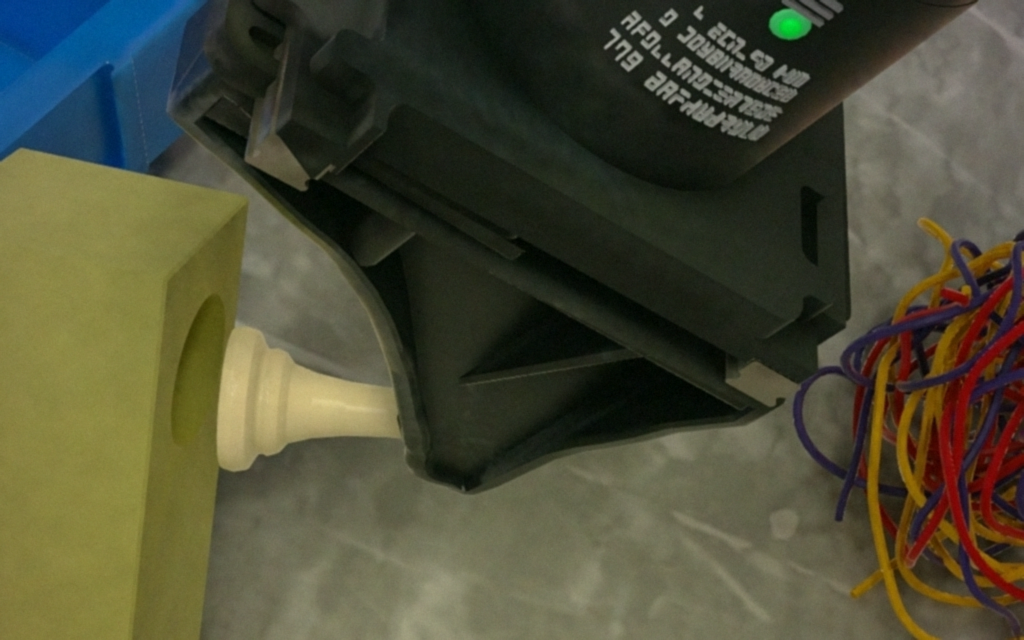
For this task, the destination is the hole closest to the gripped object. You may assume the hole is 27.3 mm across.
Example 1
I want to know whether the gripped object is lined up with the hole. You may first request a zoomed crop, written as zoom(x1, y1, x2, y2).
zoom(70, 180, 470, 580)
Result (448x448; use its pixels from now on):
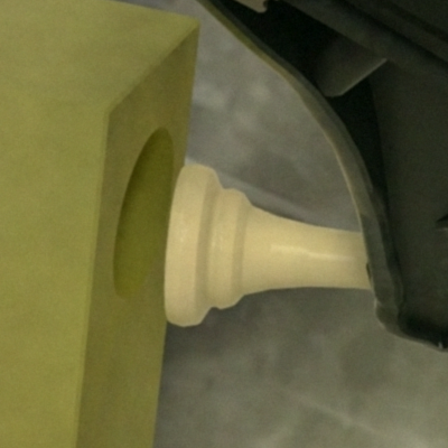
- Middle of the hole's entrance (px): (144, 214)
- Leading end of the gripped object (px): (176, 243)
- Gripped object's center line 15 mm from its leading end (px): (274, 252)
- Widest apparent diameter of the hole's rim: 178 px
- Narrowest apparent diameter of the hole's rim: 46 px
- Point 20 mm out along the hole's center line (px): (268, 242)
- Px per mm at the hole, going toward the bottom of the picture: 6.5
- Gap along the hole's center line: 6.3 mm
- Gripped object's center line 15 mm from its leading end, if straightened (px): (270, 265)
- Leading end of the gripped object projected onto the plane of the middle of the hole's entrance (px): (136, 234)

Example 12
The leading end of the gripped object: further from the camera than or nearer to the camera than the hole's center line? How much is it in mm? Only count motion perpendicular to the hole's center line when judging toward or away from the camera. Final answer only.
1.5 mm nearer

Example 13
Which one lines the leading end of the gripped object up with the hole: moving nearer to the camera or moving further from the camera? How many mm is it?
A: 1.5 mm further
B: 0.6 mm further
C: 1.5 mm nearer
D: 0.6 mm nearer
A

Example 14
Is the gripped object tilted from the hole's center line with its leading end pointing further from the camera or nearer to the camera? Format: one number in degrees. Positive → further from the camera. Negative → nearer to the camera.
-7

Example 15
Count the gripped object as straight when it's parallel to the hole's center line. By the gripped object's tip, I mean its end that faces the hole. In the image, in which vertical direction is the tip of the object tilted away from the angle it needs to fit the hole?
Down

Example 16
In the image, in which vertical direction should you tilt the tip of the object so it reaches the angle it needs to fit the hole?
Up
